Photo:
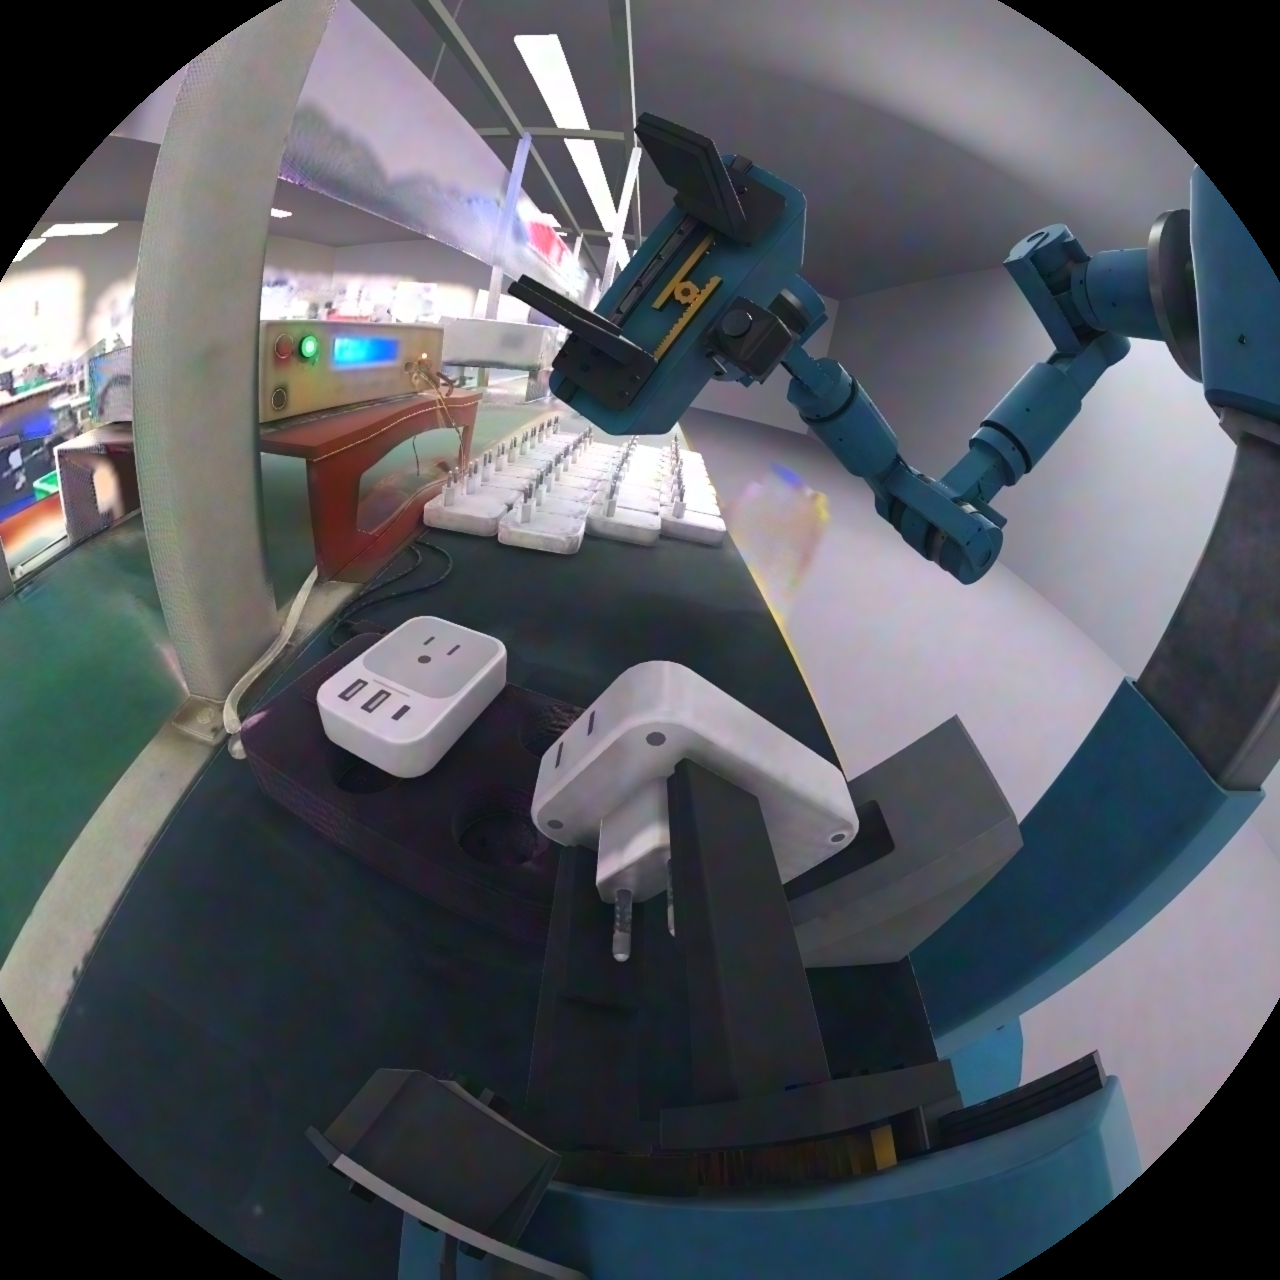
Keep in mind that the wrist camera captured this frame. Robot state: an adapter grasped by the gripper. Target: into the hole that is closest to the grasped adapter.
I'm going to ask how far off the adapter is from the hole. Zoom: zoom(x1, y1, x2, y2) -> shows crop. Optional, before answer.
zoom(430, 550, 940, 1060)
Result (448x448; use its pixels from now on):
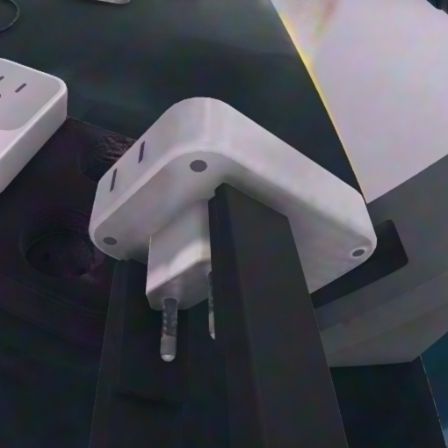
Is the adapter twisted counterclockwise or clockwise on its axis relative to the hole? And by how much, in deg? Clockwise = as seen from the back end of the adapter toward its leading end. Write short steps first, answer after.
Across its leading end, its midline runs from (276, 289) to (368, 233)
Matched to the hole, that would run from (276, 289) to (368, 233)
So it's rolled about 0°
Answer: 0 degrees
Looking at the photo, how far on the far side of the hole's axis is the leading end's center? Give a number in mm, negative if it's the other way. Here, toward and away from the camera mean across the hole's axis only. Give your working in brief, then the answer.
Leading end at (320, 264), hole at (334, 273)
Gap along the axis ≈ 15.9 mm
Pushed straight in, it lands at (338, 274)
Its miss has a component of 3.8 px to the near side
Scale that way ≈ 2.05 px/mm
Offset = 3.8 / 2.05 = 1.9 mm
Answer: -1.9
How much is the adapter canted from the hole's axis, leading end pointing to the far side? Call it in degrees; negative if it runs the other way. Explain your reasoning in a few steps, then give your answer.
Leading end at (320, 264)
50 mm back along its center line: (221, 216)
If it were straight, that would be at (242, 216)
The difference has a component of 20.6 px to the far side
At about 2.25 px/mm, that's 20.6 / 2.25 = 9.2 mm
Its back end leans asin(9.2 / 50) = 11° that way, so its leading end points to the near side
Answer: -11
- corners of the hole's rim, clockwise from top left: (269, 278), (391, 216), (409, 263), (277, 323)
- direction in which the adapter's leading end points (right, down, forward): [0.79, 0.52, 0.33]
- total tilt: 11 degrees
